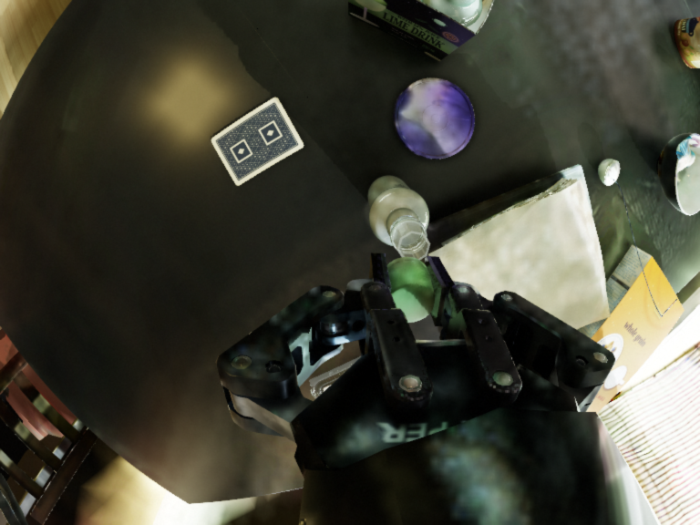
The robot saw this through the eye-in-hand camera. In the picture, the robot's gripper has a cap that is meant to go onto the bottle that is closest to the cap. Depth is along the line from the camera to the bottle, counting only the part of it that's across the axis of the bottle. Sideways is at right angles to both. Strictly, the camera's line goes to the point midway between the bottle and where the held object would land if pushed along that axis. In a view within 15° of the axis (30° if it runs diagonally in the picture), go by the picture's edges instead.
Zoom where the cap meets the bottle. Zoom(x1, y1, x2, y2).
zoom(340, 210, 480, 350)
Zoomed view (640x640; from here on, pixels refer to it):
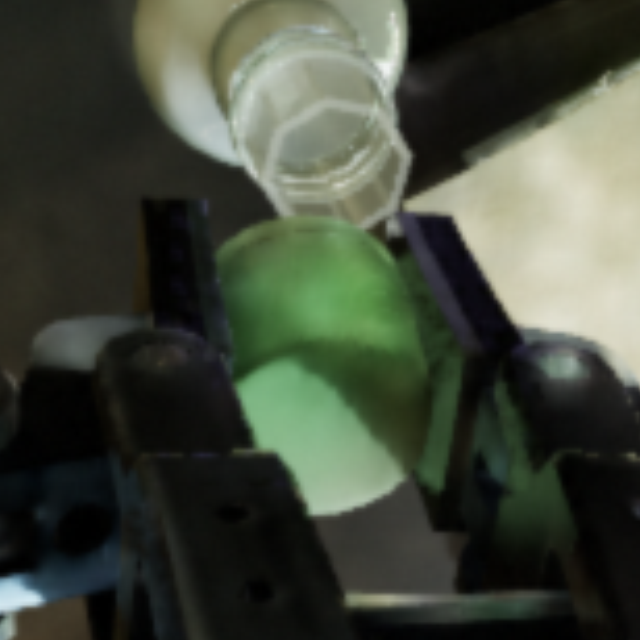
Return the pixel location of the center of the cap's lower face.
[297, 304]
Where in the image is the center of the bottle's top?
[336, 170]
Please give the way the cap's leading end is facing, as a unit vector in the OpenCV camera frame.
[0.03, -0.56, 0.83]
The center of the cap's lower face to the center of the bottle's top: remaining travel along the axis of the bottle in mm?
28.7 mm
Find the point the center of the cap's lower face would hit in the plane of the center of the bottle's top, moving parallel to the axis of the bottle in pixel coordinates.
[266, 210]
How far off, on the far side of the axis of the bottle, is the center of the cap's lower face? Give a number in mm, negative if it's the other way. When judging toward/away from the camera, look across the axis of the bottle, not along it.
1.6
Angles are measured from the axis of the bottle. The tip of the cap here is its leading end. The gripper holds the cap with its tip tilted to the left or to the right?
The tip is tilted to the right.
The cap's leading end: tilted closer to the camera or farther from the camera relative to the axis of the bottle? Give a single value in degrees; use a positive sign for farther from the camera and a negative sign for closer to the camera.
-9.7
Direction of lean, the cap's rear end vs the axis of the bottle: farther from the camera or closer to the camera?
farther
